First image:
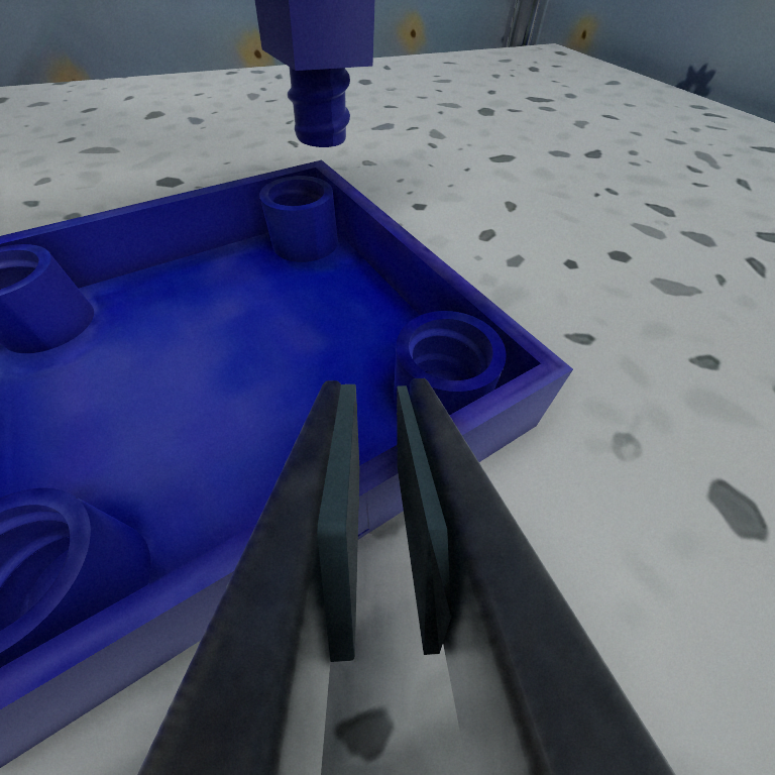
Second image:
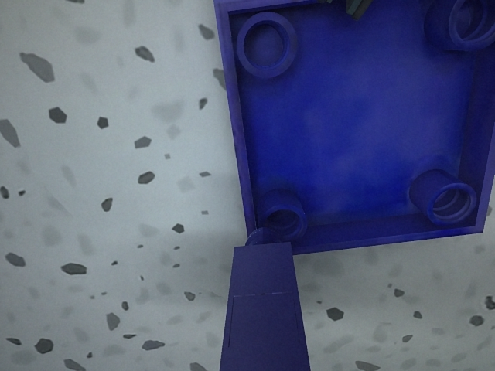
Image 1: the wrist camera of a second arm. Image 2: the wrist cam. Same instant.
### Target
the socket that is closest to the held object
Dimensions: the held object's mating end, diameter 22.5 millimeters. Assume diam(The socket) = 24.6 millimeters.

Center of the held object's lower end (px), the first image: (321, 138)
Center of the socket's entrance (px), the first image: (296, 192)
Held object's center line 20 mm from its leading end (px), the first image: (317, 77)
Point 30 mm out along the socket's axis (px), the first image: (282, 112)
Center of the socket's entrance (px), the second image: (283, 225)
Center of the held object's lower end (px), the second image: (264, 241)
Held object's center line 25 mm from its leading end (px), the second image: (265, 266)
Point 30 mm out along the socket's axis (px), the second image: (289, 252)
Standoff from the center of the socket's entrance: 19.7 mm
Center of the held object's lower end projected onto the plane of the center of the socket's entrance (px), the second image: (262, 224)
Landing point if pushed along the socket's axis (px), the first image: (326, 187)
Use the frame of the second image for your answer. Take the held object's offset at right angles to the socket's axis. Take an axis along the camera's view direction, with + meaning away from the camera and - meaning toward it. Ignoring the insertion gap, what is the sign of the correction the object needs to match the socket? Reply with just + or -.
+
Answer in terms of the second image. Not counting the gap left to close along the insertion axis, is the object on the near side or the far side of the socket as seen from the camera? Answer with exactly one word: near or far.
near
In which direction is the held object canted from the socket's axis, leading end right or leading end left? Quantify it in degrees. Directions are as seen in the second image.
3.5° right
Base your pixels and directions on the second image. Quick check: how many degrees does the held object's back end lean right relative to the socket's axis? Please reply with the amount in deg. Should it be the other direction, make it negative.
-3.5
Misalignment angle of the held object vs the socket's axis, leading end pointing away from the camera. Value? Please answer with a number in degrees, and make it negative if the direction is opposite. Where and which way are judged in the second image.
+0.9
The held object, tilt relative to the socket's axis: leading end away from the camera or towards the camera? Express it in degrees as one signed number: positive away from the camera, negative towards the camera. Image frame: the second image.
+0.9
